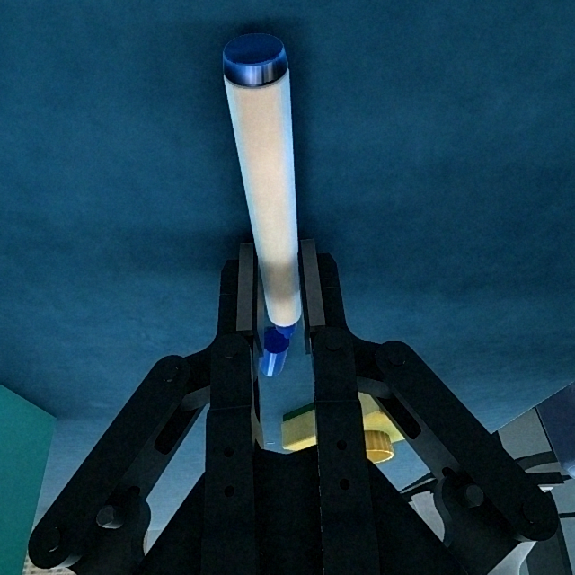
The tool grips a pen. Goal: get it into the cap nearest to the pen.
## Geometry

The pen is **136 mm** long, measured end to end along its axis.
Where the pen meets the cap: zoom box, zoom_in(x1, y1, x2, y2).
zoom_in(230, 280, 330, 380)
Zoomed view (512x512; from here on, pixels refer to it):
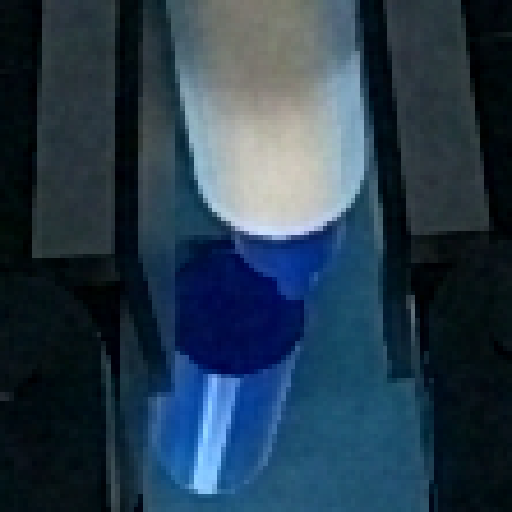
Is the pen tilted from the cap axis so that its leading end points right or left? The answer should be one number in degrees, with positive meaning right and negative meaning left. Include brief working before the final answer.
Leading end at (294, 280)
30 mm back along its center line: (275, 117)
If it were straight, that would be at (330, 109)
The difference has a component of 52.9 px left
At about 11.93 px/mm, that's 52.9 / 11.93 = 4.4 mm
Its rear end leans asin(4.4 / 30) = 8° that way, so its leading end points right
So: 8
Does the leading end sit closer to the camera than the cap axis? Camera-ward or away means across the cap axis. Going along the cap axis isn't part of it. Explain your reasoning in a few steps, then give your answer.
Leading end at (294, 280), cap at (234, 310)
Gap along the axis ≈ 6.5 mm
Pushed straight in, it lands at (288, 311)
Its miss has a component of 9.3 px farther from the camera
Scale that way ≈ 9.09 px/mm
Offset = 9.3 / 9.09 = 1.0 mm
So: No
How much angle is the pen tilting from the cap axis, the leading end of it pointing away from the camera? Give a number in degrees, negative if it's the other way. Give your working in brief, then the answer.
Leading end at (294, 280)
30 mm back along its center line: (275, 117)
If it were straight, that would be at (330, 109)
The difference has a component of 15.3 px closer to the camera
At about 9.96 px/mm, that's 15.3 / 9.96 = 1.5 mm
Its rear end leans asin(1.5 / 30) = 3° that way, so its leading end points farther from the camera
So: 3
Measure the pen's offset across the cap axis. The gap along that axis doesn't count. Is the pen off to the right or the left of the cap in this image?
The right
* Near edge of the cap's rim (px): (222, 371)
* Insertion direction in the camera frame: [-0.10, 0.57, 0.81]
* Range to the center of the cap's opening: 20.8 cm
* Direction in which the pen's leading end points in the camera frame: [0.05, 0.55, 0.83]
